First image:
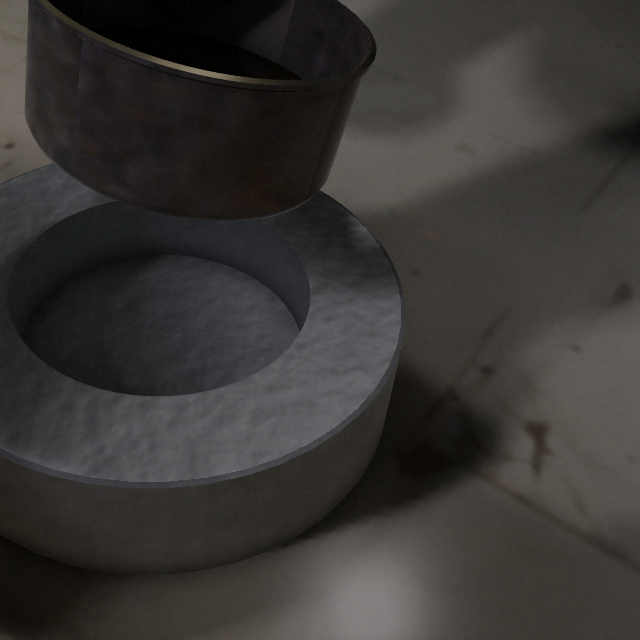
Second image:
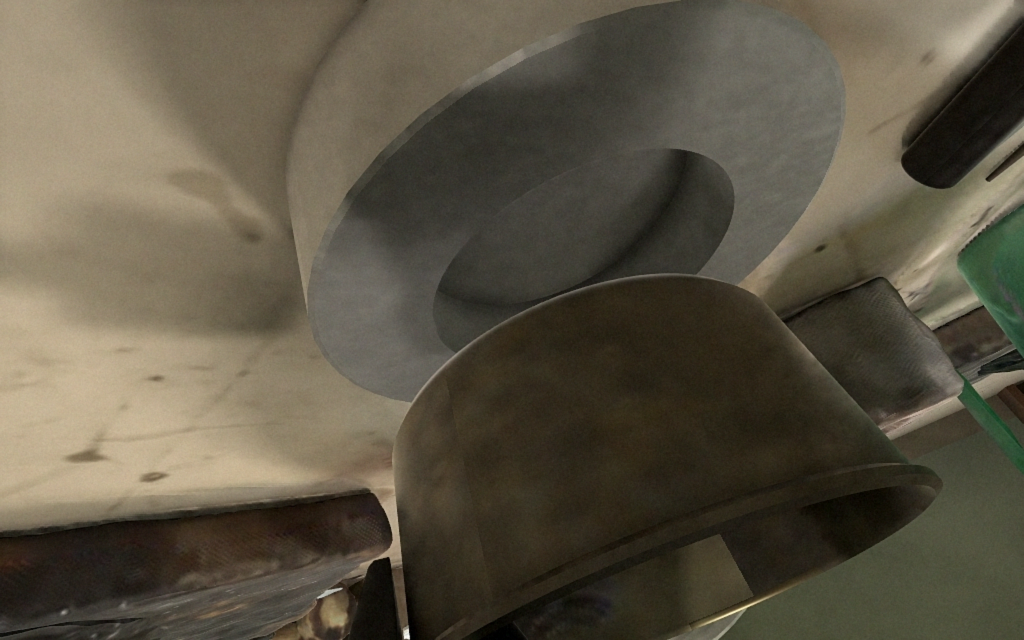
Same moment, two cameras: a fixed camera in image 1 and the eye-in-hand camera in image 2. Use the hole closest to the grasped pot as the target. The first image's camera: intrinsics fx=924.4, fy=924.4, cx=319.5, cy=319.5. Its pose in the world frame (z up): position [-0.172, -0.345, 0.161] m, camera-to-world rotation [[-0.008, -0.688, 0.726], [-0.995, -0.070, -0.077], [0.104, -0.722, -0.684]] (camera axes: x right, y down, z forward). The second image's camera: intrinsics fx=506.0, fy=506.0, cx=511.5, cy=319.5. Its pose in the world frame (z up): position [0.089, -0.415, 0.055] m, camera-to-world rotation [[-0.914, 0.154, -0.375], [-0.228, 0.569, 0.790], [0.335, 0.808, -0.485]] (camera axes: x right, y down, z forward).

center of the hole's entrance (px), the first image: (162, 285)
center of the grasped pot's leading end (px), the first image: (181, 142)
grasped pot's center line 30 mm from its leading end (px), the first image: (201, 35)
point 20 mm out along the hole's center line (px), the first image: (161, 227)
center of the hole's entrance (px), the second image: (586, 279)
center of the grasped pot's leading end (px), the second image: (585, 409)
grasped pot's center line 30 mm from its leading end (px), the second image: (648, 555)
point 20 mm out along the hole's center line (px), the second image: (619, 343)
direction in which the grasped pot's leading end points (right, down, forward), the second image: [-0.27, -0.72, 0.64]
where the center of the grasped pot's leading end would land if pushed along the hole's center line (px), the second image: (526, 280)
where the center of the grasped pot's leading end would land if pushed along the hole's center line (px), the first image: (181, 244)

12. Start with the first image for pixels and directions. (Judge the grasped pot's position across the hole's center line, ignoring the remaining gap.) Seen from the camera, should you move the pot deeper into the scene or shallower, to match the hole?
Shallower

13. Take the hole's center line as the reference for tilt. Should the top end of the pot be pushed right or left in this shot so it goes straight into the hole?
Left.

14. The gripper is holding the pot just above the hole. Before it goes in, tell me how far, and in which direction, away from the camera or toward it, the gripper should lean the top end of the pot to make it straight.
5 degrees, toward the camera
